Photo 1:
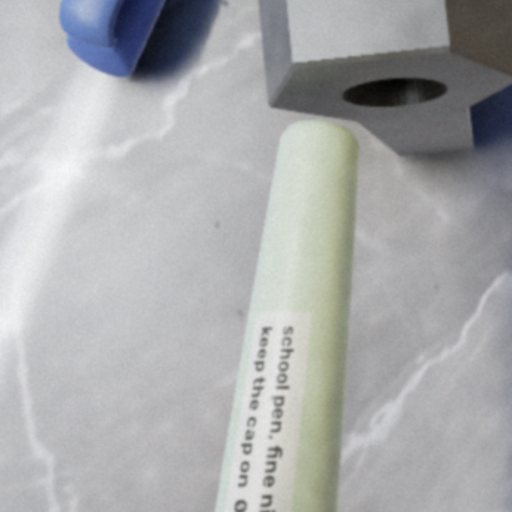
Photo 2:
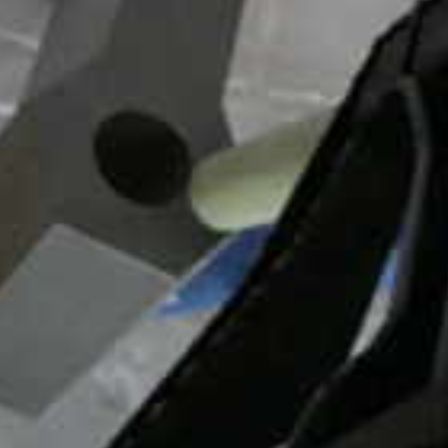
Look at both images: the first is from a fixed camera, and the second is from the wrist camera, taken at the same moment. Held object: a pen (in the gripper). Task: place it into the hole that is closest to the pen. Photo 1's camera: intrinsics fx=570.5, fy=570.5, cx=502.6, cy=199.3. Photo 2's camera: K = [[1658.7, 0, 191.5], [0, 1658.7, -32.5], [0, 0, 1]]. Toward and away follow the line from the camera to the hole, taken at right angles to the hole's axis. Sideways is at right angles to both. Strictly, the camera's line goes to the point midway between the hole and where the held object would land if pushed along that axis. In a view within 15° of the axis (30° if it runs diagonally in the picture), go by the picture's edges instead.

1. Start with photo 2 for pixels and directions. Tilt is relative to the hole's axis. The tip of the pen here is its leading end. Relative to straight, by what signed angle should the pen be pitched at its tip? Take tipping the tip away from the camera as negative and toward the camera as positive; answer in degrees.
+15°

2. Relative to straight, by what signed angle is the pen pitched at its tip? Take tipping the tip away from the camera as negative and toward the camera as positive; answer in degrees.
-15°

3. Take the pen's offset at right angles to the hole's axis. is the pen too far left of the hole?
no

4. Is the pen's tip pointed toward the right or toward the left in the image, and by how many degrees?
Toward the left, 12°

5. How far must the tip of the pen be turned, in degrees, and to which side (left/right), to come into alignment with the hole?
12 degrees, right
